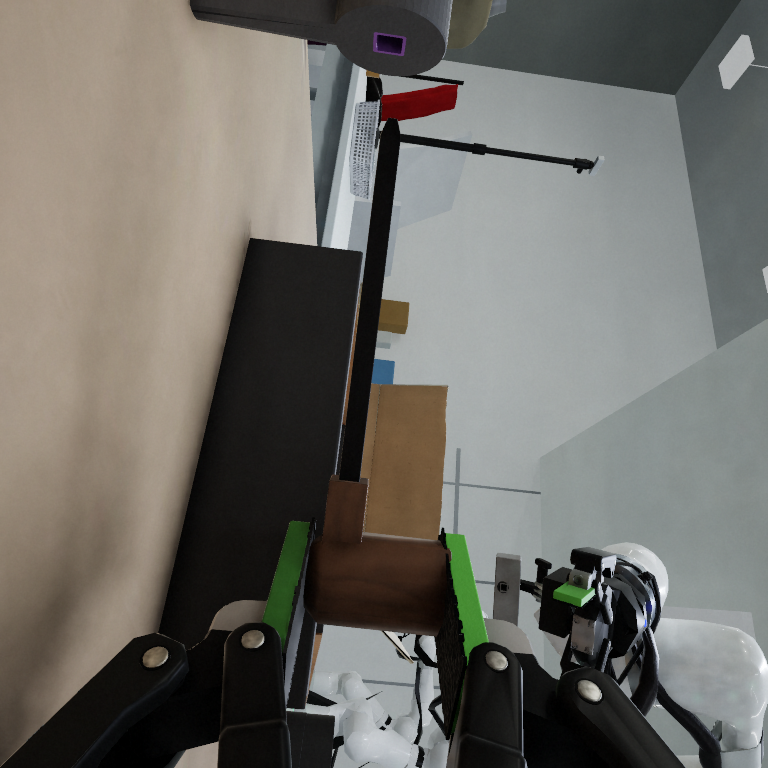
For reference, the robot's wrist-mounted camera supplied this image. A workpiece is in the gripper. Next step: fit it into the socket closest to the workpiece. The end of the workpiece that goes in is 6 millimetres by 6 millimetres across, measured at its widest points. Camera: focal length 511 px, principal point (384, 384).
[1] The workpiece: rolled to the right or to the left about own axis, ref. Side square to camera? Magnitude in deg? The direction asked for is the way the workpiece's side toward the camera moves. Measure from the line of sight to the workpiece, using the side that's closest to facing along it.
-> left, 1°

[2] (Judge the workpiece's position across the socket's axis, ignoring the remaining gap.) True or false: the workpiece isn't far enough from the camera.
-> True

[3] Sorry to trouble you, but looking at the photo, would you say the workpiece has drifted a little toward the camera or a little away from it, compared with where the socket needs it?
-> toward

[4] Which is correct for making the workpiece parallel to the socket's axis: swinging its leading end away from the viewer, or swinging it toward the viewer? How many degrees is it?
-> toward, 4°

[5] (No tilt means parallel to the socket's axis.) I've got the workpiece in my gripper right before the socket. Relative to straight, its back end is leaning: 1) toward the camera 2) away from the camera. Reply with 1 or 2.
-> 1
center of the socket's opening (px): (389, 44)
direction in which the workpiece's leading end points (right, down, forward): [0.12, -0.99, 0.02]
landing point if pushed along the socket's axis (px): (401, 42)
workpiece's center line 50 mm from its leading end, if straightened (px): (372, 290)
